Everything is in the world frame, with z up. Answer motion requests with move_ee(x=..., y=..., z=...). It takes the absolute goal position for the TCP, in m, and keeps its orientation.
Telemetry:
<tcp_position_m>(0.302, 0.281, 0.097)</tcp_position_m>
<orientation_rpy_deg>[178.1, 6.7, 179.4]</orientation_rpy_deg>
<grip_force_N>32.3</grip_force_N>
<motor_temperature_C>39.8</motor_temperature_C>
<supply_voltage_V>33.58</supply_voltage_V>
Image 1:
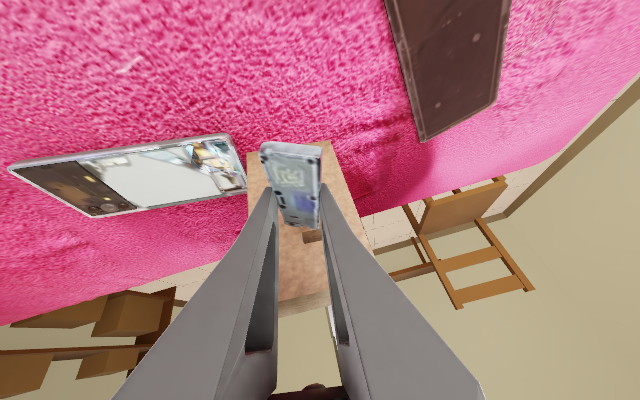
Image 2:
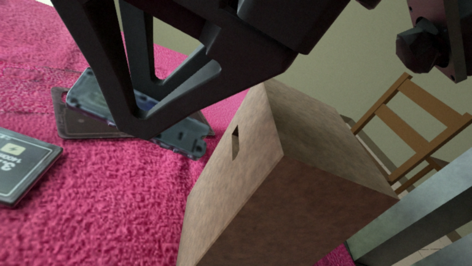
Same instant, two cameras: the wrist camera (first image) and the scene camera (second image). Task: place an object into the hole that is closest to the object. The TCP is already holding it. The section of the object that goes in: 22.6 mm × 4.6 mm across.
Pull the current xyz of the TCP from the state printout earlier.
(0.302, 0.281, 0.097)
